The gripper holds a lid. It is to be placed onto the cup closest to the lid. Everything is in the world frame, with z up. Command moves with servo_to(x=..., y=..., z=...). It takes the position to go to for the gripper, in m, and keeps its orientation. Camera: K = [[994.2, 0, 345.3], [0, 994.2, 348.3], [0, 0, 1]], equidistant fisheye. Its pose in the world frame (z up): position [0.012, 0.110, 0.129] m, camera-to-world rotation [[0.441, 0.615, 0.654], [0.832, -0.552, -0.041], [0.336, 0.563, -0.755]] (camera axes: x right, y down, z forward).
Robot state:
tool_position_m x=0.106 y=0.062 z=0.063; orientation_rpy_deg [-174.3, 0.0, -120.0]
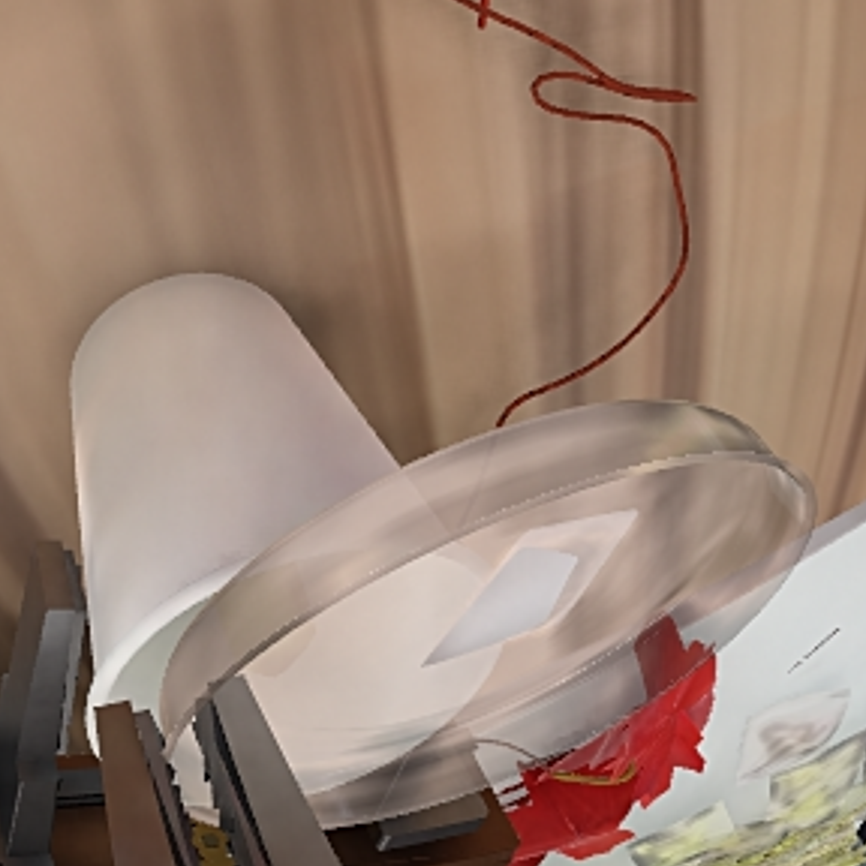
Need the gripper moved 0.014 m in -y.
servo_to(x=0.106, y=0.048, z=0.063)

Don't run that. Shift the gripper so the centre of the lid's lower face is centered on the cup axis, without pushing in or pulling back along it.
servo_to(x=0.122, y=0.031, z=0.063)
